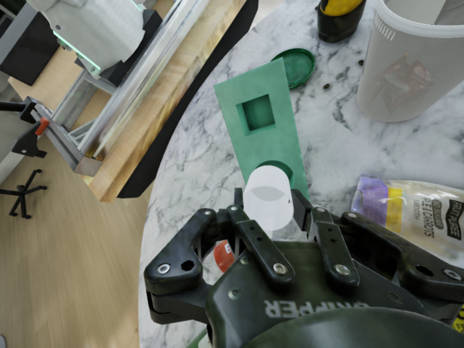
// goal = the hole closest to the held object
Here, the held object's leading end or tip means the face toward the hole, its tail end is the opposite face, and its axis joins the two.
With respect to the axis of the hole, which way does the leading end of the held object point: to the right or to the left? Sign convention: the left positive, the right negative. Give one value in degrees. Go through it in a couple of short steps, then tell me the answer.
Leading end at (268, 183)
30 mm back along its center line: (266, 197)
If it were straight, that would be at (266, 198)
The difference has a component of 0.7 px to the right
At about 1.06 px/mm, that's 0.7 / 1.06 = 0.7 mm
Its tail end leans asin(0.7 / 30) = 1° that way, so its leading end points to the left
So: 1

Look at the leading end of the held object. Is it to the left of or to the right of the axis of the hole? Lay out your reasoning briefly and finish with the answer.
Leading end at (268, 183), hole at (272, 180)
Gap along the axis ≈ 2.1 mm
Pushed straight in, it lands at (268, 183)
Its miss has a component of 3.9 px to the left
Scale that way ≈ 0.91 px/mm
Offset = 3.9 / 0.91 = 4.3 mm
So: Left

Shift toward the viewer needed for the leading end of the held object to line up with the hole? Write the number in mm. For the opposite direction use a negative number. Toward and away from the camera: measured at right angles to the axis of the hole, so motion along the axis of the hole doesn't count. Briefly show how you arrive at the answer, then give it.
Leading end at (268, 183), hole at (272, 180)
Gap along the axis ≈ 2.1 mm
Pushed straight in, it lands at (268, 183)
Its miss has a component of 3.4 px away from the viewer
Scale that way ≈ 0.79 px/mm
Offset = 3.4 / 0.79 = 4.3 mm
So: 4.3
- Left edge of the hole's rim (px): (251, 177)
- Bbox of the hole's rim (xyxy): [252, 160, 294, 198]
